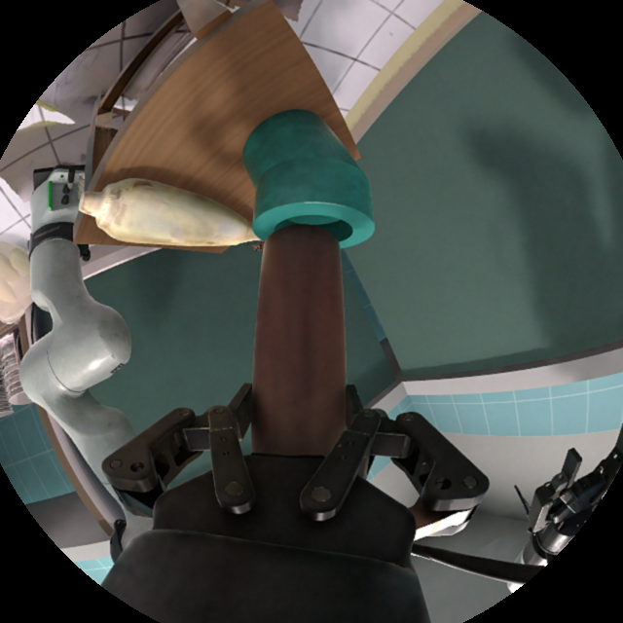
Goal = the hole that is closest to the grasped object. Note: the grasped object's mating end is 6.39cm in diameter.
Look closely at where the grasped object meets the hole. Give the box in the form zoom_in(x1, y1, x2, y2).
zoom_in(130, 170, 460, 500)
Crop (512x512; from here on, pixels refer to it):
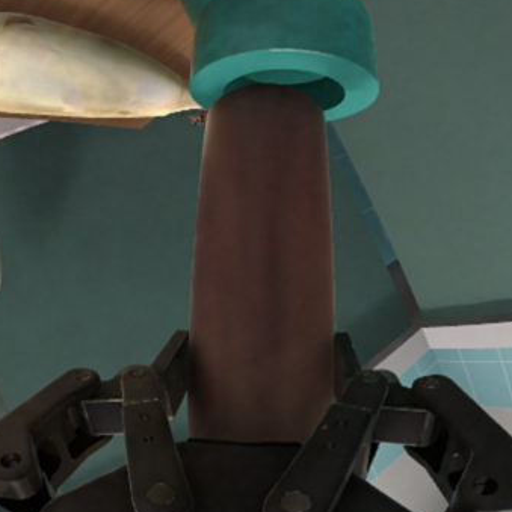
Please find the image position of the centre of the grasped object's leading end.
(266, 119)
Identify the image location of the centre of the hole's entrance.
(283, 96)
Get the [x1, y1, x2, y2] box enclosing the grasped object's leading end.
[209, 81, 322, 148]
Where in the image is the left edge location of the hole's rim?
(222, 96)
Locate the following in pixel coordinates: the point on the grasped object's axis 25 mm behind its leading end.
(265, 159)
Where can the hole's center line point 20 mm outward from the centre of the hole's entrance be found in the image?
(283, 131)
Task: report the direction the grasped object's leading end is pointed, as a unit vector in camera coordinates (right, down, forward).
[0.00, -0.94, 0.35]
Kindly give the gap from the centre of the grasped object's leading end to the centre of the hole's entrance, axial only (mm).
10
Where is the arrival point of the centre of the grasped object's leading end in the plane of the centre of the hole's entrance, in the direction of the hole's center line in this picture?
(266, 101)
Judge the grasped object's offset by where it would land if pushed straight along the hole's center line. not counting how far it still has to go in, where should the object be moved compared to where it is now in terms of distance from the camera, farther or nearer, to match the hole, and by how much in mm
nearer, 8 mm
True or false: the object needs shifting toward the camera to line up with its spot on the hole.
True
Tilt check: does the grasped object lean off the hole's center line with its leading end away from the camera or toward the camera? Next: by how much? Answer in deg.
17° away
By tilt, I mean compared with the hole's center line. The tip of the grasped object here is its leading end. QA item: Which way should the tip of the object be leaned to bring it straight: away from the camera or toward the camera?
The tip should be leaned 17° toward the camera.
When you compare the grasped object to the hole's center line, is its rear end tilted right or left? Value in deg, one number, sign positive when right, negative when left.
0
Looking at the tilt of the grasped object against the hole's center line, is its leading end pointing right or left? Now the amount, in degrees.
0°
